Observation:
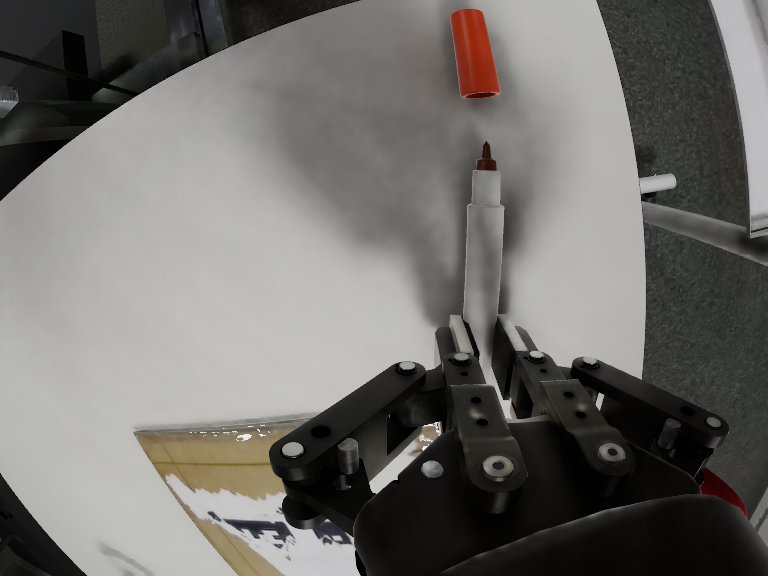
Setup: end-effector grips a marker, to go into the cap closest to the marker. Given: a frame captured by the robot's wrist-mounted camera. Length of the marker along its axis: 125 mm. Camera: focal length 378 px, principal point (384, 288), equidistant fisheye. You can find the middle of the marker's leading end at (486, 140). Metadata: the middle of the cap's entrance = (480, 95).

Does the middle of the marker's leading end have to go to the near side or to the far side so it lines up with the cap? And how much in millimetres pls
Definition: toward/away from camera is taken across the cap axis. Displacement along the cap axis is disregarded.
Unclear from this view: somewhere between 7 mm to the near side and 4 mm to the far side. I'd look again from closer, or from another side.
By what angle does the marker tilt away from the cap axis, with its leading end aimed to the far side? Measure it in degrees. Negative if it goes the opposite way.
2.0
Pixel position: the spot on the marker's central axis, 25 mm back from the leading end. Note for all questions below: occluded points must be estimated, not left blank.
(485, 202)
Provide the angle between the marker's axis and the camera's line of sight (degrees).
85.3
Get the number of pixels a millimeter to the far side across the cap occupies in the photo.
0.4
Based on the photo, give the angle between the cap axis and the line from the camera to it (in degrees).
80.5
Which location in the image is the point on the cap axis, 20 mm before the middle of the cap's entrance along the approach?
(487, 143)
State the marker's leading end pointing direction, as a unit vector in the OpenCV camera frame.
[-0.02, -0.95, -0.30]
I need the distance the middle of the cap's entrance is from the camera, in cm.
15.9 cm
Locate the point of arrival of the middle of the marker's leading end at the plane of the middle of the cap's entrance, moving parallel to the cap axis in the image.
(480, 94)
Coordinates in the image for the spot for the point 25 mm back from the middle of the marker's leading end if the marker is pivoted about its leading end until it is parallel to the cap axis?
(493, 202)
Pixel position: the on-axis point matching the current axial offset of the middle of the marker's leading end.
(487, 140)
